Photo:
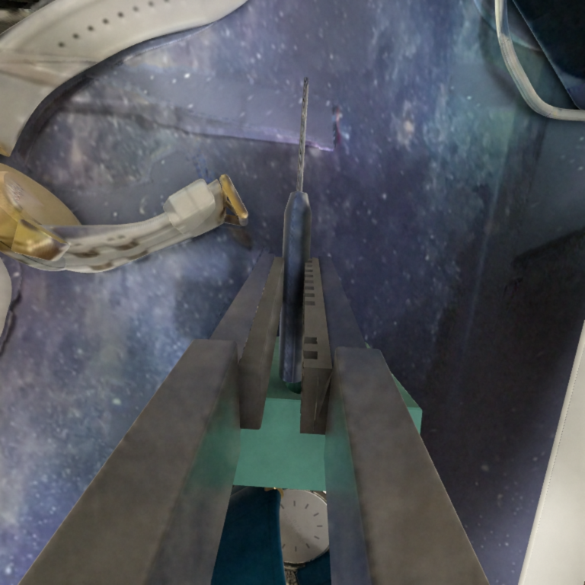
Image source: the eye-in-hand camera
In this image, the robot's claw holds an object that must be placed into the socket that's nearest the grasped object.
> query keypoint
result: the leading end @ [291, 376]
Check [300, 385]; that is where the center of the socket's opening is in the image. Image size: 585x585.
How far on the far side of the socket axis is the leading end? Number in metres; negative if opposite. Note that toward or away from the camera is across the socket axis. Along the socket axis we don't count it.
0.000
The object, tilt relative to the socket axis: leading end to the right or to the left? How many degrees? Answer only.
0.8° right
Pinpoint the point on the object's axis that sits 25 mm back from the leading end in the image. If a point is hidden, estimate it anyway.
[295, 295]
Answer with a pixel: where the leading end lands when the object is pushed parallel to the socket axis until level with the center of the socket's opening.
[291, 384]
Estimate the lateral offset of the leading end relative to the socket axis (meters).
0.003
